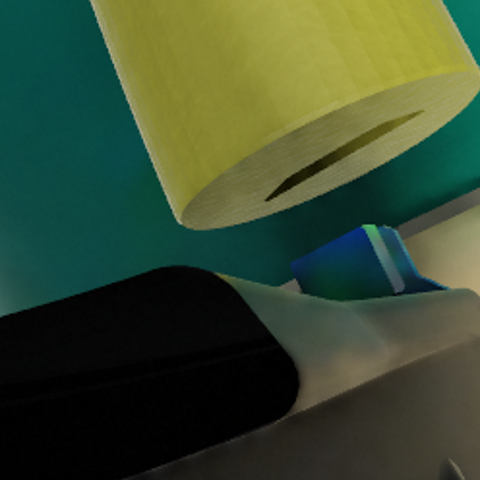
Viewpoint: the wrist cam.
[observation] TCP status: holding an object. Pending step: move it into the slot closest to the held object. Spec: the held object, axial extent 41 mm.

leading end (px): [333, 243]
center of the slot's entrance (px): [334, 157]
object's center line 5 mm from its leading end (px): [354, 287]
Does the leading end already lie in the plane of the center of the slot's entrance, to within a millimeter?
no
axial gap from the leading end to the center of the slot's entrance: 9.3 mm
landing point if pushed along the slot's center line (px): [294, 161]
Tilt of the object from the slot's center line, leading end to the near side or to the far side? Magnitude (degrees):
near side, 1°
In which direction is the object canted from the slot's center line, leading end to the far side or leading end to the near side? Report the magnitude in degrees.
near side, 1°
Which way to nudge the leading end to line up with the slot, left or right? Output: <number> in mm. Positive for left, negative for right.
-4.1
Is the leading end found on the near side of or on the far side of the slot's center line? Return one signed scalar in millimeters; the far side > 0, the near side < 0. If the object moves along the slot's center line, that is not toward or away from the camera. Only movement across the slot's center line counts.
-6.8
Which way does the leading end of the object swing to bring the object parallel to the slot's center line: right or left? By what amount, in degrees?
0°
